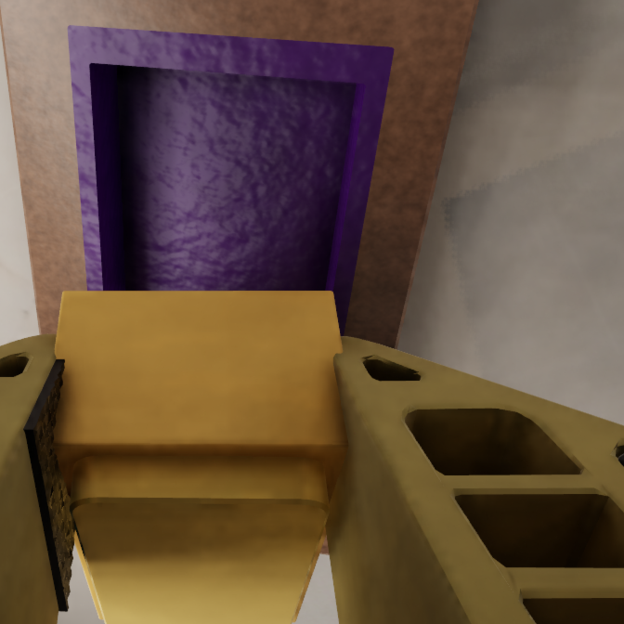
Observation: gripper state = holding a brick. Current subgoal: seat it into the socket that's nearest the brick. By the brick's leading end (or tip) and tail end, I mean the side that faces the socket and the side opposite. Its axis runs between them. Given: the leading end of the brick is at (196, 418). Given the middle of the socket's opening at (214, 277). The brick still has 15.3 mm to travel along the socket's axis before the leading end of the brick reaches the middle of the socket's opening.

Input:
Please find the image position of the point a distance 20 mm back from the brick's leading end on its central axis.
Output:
(197, 561)

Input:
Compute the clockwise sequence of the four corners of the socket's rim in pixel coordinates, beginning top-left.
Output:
(89, 62), (366, 83), (309, 439), (110, 409)

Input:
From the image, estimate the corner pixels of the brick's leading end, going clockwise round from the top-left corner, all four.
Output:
(62, 289), (333, 289), (285, 503), (107, 502)

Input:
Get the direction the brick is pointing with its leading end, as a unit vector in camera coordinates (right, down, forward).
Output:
[0.02, -0.73, 0.68]

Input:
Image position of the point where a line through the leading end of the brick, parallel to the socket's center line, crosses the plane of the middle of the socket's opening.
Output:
(210, 345)

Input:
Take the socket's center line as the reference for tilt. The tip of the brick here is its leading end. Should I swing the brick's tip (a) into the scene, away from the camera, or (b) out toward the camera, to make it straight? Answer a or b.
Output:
a

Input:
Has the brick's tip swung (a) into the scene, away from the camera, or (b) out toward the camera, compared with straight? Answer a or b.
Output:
b

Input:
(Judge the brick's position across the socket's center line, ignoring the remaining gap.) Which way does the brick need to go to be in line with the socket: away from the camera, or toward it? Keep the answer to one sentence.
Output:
It needs to go toward the camera.

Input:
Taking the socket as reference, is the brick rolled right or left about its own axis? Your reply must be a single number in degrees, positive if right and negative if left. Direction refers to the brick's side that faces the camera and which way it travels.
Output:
0

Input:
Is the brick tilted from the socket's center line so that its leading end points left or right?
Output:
Left

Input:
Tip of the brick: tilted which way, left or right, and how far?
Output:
11° to the left
